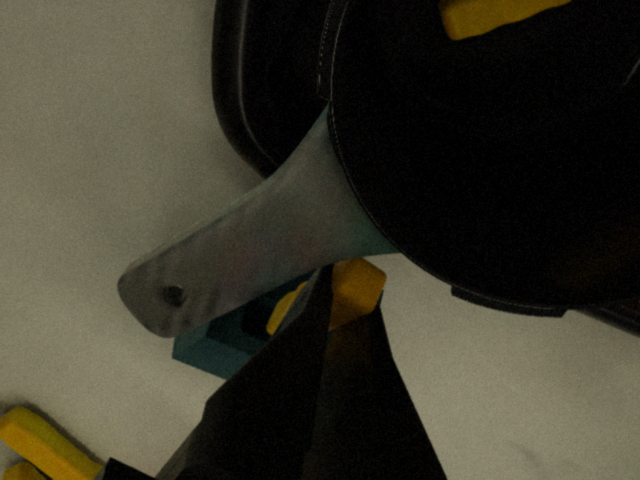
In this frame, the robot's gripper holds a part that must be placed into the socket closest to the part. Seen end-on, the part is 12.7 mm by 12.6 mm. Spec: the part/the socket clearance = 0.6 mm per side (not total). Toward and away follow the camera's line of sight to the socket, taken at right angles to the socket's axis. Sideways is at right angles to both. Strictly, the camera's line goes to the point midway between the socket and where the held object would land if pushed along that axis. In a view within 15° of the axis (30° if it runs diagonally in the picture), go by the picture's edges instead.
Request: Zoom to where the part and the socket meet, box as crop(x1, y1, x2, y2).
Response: crop(230, 240, 390, 400)
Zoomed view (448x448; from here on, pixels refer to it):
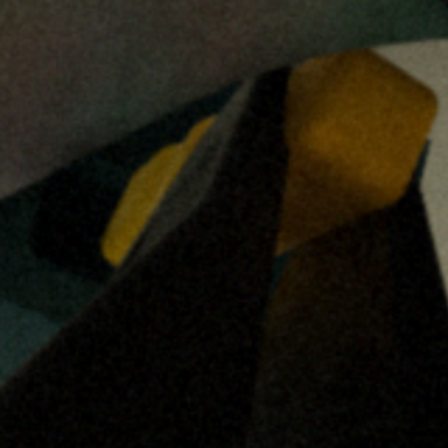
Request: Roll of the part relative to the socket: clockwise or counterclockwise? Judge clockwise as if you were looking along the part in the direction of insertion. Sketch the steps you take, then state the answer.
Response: Across its leading end, its midline runs from (111, 212) to (189, 260)
Matched to the socket, that would run from (108, 218) to (191, 254)
So it's rolled about 8° clockwise
So: clockwise
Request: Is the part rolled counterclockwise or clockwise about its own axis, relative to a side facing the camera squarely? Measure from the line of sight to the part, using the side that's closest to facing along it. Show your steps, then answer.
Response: Across its leading end, its midline runs from (111, 212) to (189, 260)
Square to the camera, that would run from (128, 195) to (172, 278)
So it's rolled about 33° counterclockwise
So: counterclockwise
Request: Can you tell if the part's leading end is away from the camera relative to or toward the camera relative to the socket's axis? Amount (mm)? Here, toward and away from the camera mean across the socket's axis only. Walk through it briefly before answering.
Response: Leading end at (150, 236), socket at (98, 218)
Gap along the axis ≈ 2.0 mm
Pushed straight in, it lands at (143, 240)
Its miss has a component of 28.7 px away from the camera
Scale that way ≈ 8.1 px/mm
Offset = 28.7 / 8.1 = 3.5 mm
So: 3.5 mm away
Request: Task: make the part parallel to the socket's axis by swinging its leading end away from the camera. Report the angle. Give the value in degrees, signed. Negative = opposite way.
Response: 0
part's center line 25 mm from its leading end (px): (246, 185)
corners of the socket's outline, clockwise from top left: (61, 139), (169, 187), (134, 298), (23, 251)
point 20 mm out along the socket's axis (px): (170, 176)
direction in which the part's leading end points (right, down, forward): [-0.43, 0.30, 0.85]
